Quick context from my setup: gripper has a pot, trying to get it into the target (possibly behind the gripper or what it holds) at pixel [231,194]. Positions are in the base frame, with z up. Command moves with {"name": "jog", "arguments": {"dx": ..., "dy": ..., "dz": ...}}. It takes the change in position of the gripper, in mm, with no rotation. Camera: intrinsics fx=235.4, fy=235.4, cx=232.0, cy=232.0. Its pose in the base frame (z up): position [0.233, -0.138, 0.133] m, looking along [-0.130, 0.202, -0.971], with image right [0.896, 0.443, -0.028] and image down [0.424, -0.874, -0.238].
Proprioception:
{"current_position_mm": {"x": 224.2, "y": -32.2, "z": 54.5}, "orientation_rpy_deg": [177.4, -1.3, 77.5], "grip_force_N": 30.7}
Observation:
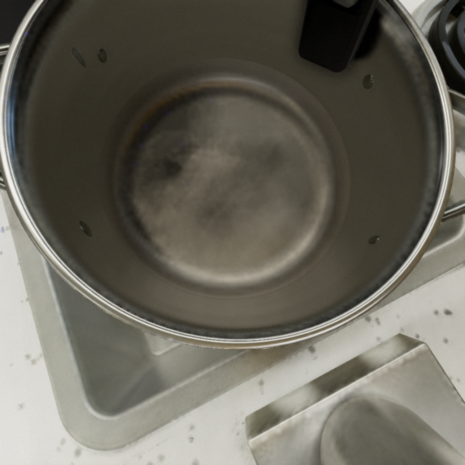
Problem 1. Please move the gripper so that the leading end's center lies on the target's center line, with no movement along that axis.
{"name": "jog", "arguments": {"dx": 1.3, "dy": -0.6, "dz": 0.0}}

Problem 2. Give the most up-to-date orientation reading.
[177.4, -1.3, 77.5]

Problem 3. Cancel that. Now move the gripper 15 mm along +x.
{"name": "jog", "arguments": {"dx": 15.0, "dy": 0.0, "dz": 0.0}}
